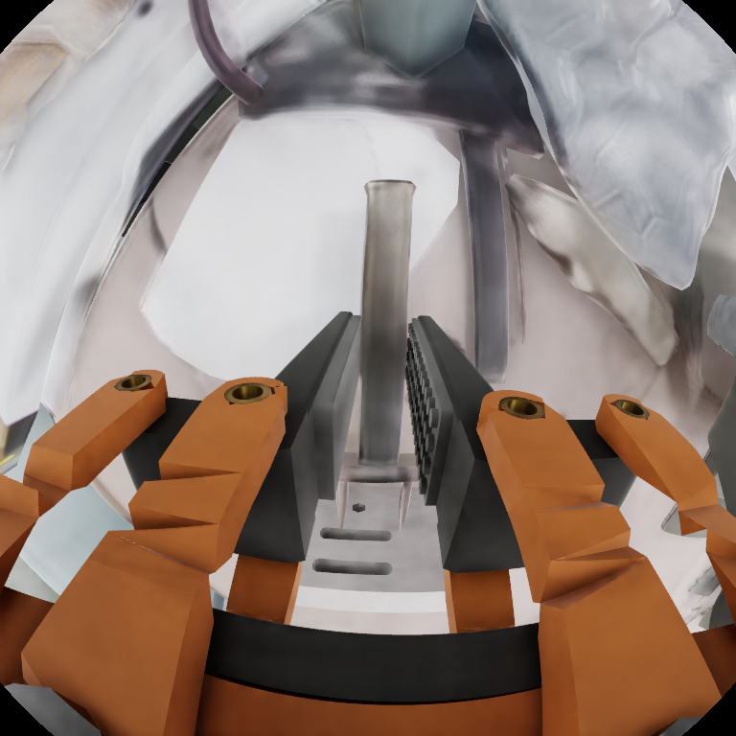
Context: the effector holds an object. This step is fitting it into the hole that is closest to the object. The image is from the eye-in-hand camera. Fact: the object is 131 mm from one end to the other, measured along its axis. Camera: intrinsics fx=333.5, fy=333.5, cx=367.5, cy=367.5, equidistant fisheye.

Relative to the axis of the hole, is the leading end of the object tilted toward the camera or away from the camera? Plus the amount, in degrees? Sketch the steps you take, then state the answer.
If it were straight, the object would be seen about 47° from end-on
It's seen about 50° from end-on
Its back end leans 50 - 47 = 3° away from the camera, so its leading end points toward the camera
=> toward, 3°
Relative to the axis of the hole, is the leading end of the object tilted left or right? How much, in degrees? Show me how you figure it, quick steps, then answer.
Leading end at (370, 529)
50 mm back along its center line: (376, 417)
If it were straight, that would be at (374, 421)
The difference has a component of 2.3 px right
At about 2.9 px/mm, that's 2.3 / 2.9 = 0.8 mm
Its back end leans asin(0.8 / 50) = 1° that way, so its leading end points left
=> left, 1°
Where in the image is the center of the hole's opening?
(355, 534)
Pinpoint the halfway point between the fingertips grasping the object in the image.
(383, 347)
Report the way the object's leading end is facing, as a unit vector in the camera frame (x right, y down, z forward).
[-0.04, 0.98, 0.20]
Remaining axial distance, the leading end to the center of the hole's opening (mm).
4.0 mm
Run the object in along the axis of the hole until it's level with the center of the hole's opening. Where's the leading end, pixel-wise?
(370, 536)
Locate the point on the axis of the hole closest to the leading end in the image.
(355, 528)
